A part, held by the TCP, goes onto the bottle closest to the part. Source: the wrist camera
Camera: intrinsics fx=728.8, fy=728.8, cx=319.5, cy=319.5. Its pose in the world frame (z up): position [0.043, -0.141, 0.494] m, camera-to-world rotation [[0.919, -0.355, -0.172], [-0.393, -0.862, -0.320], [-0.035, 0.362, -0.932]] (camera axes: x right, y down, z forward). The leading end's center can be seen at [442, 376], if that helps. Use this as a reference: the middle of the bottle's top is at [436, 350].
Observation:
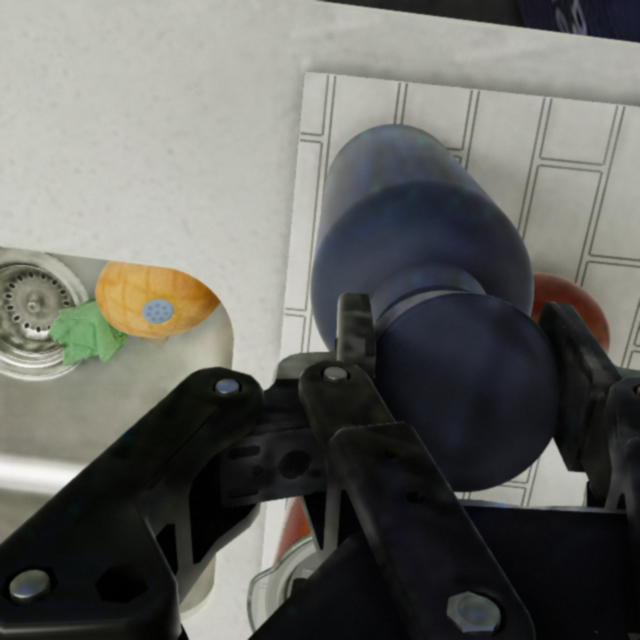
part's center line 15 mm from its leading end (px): [453, 385]
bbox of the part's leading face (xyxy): [356, 290, 528, 461]
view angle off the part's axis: 12 degrees

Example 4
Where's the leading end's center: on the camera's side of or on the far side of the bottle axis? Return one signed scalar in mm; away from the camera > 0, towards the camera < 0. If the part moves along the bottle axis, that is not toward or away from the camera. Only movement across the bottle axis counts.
0
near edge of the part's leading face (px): [415, 294]

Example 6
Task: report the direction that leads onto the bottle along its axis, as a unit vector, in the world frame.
[0.00, 0.00, -1.00]
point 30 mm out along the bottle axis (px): [452, 403]

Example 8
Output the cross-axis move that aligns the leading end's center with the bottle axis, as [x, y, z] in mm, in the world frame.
[0.5, 0.1, 0.0]

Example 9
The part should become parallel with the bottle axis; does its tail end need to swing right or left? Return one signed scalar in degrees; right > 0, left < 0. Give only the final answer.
-7

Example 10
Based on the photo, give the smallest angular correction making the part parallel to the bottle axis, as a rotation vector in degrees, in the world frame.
[16, -9, 0]

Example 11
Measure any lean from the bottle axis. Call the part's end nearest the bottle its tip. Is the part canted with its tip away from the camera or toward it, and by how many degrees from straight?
Tip away from the camera, 17°

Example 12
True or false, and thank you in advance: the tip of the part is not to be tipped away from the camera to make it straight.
True
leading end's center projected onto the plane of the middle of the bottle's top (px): [435, 351]
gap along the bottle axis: 15 mm
